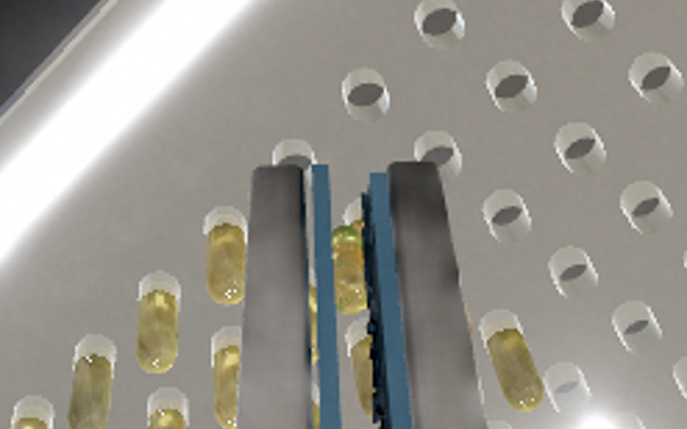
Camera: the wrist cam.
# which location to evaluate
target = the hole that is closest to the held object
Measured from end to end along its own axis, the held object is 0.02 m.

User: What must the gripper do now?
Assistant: Swing the held object's rear end 3° right and 11° farther from the camera, pivoting on its leading end. Shift the held object 5.2 mm left and 1.2 mm farther from the camera. Then guide it straight in.
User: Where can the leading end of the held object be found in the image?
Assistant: (344, 239)
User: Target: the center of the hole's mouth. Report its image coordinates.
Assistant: (295, 173)
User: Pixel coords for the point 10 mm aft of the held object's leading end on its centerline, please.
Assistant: (347, 268)
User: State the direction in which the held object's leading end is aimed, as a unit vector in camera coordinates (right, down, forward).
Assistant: [0.03, -0.18, 0.98]
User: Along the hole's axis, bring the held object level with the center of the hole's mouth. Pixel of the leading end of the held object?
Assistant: (328, 160)
